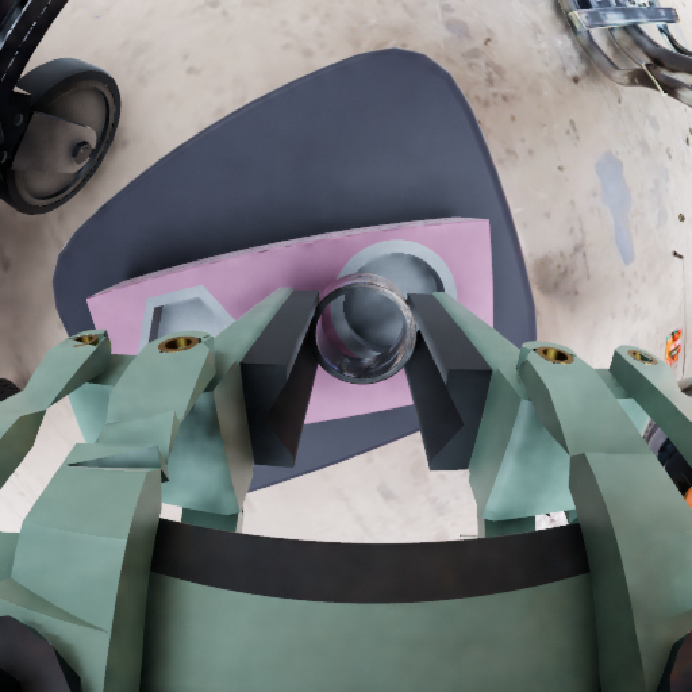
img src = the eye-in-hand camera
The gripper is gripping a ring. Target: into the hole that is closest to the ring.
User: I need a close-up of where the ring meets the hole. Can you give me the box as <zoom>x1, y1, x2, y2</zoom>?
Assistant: <zoom>240, 140, 510, 410</zoom>
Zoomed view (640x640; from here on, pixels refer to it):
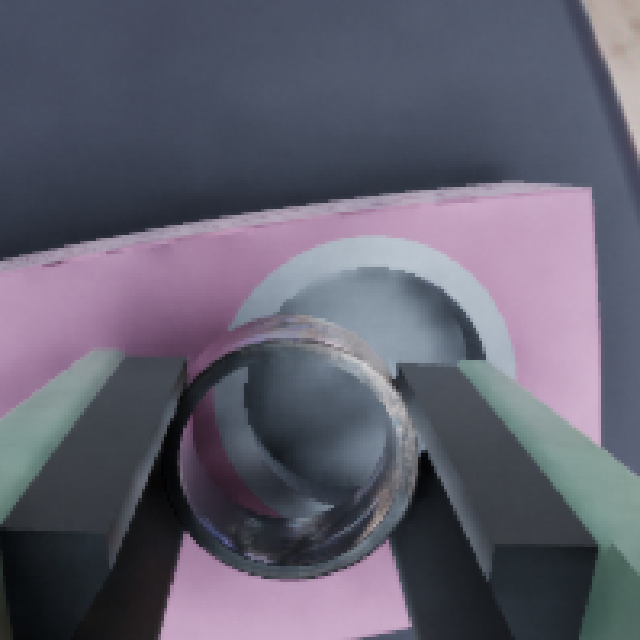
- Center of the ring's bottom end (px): (289, 427)
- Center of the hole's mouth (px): (371, 392)
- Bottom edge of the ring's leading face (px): (287, 532)
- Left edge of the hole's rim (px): (245, 395)
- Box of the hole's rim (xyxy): [245, 267, 487, 509]
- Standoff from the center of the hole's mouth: 3.8 mm
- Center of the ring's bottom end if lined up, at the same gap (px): (377, 400)
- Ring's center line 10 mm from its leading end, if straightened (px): (301, 453)
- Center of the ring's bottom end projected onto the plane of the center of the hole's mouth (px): (285, 419)
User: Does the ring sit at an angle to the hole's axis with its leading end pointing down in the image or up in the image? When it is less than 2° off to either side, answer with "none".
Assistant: none
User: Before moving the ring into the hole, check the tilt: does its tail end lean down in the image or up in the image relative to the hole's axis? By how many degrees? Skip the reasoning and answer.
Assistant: 0.5° down
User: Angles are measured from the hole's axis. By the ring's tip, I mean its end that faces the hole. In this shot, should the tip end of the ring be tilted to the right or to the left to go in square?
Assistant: It should be tilted to the left.
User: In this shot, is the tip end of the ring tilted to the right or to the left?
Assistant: It's tilted to the right.
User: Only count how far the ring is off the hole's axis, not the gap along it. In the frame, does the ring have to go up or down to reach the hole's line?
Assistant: It has to go up in the frame.
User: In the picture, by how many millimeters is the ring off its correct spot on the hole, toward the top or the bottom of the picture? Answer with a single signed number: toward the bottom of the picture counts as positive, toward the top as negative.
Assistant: +3.5 mm
